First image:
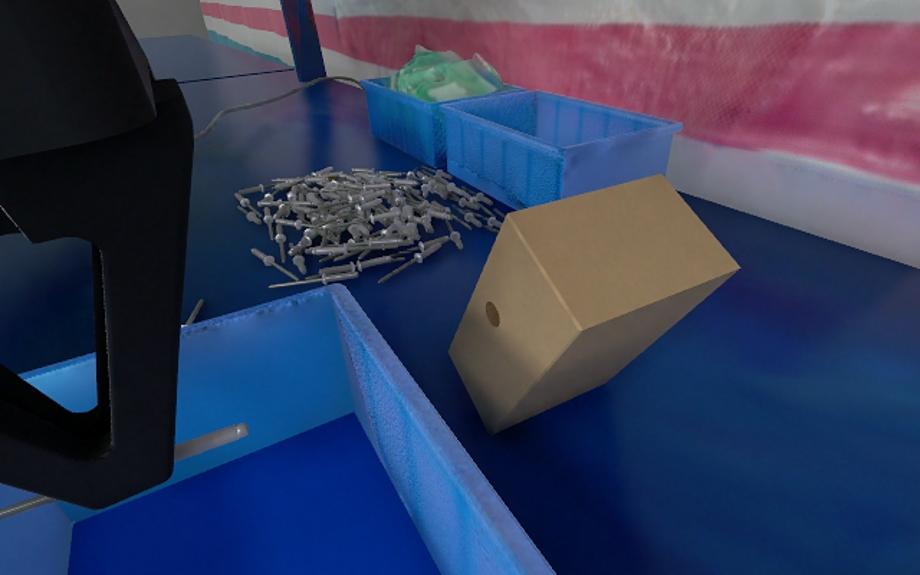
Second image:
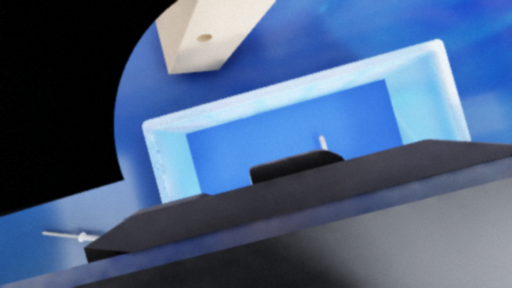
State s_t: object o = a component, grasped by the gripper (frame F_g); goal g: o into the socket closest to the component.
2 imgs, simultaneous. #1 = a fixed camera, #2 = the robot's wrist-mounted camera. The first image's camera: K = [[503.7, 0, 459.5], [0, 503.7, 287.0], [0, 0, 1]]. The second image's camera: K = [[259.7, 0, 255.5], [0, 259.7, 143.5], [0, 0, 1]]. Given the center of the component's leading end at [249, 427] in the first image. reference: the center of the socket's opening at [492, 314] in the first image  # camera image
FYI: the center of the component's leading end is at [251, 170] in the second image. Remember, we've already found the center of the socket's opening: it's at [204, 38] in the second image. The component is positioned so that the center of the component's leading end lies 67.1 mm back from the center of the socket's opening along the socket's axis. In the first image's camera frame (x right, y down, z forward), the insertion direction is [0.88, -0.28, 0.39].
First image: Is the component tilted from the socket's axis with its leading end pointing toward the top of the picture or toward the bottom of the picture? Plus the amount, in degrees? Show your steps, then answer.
Leading end at [249, 427]
30 mm back along its center line: [91, 483]
If it were straight, that would be at [92, 485]
The difference has a component of 2.4 px toward the top of the picture
At about 5.08 px/mm, that's 2.4 / 5.08 = 0.5 mm
Its rear end leans asin(0.5 / 30) = 1° that way, so its leading end points toward the bottom of the picture
=> down, 1°
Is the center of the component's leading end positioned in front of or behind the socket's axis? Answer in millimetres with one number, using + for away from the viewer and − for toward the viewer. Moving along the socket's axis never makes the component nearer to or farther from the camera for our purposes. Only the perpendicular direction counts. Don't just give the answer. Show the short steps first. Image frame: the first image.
The first image: leading end at [249, 427], socket at [492, 314]
The second image: leading end at [251, 170], socket at [204, 38]
Let g be the gap along the axis, d the offset away from the first image's camera, and s the offset downward in the first image
s ≈ 6.1 mm
In the first image it looks 59.3 mm out along the axis: 0.9 g + 0.43 d - 0.01 s = 59.3
In the second image it looks 6.4 mm across the axis (right is positive): -0.68 d + 0.74 s = 6.4
Solving: g = 67.3 mm, d = -2.8 mm
=> -2.8
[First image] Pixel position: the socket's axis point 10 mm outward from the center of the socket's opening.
[461, 325]
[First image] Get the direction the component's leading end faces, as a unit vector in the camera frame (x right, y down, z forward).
[0.88, -0.26, 0.40]
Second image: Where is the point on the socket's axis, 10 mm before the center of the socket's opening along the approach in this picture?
[209, 58]
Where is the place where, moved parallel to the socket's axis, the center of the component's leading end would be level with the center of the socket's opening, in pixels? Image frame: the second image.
[217, 37]
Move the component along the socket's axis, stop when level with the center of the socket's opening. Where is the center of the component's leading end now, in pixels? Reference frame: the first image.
[504, 333]
